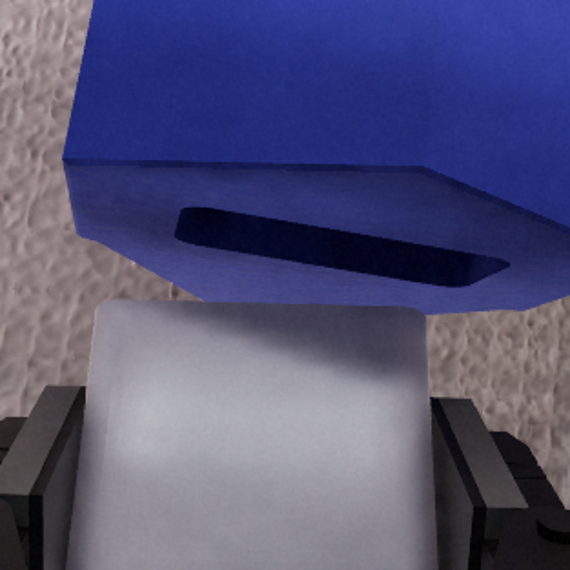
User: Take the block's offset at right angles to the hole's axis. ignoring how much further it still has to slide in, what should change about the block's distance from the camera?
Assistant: make it closer
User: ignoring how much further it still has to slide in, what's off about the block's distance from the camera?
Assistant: it's too far
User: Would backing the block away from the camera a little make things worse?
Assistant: Yes
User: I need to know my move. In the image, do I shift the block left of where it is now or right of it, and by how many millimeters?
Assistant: Right of it, 9.7 mm
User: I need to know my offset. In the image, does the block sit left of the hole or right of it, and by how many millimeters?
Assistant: Left of it, 9.7 mm
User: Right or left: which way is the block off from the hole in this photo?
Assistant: It's off to the left.
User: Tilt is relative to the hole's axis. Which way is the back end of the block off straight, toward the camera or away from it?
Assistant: Toward the camera, by 15°.
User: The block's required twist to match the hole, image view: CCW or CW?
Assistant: CW
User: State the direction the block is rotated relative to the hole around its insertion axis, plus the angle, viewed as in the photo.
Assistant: counterclockwise, 9°
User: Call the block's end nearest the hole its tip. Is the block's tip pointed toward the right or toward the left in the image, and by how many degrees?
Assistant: Toward the left, 6°
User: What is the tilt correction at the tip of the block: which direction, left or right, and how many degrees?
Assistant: Right, 6°
